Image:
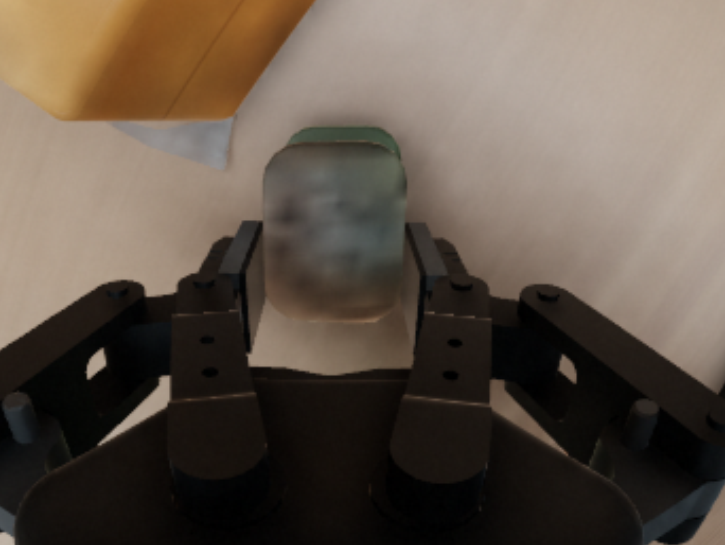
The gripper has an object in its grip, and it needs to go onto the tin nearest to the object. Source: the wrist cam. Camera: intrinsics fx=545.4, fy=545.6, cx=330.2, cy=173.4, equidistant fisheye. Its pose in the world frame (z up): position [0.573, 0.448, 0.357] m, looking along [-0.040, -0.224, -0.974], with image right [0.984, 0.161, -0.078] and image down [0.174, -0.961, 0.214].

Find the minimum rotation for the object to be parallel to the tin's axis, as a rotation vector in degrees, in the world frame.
[0, -4, 0]

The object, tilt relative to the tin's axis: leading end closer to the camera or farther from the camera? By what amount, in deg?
0.1 deg closer

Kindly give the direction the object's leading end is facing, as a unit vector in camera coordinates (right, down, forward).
[0.02, -0.23, 0.97]

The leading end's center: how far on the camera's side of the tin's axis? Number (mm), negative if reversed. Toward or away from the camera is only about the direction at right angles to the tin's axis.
-0.1

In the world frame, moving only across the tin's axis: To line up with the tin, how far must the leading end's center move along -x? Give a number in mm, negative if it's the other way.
-0.2

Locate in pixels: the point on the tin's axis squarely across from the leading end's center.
(334, 233)

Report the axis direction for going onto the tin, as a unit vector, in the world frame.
[0.00, 0.00, -1.00]

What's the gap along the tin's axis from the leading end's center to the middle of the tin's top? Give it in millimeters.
27.6 mm

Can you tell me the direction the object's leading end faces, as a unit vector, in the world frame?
[-0.06, 0.01, -1.00]

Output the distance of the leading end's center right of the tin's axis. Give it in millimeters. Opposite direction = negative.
-0.2

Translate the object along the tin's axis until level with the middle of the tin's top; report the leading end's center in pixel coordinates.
(339, 207)

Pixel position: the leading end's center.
(333, 233)

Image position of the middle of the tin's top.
(340, 206)
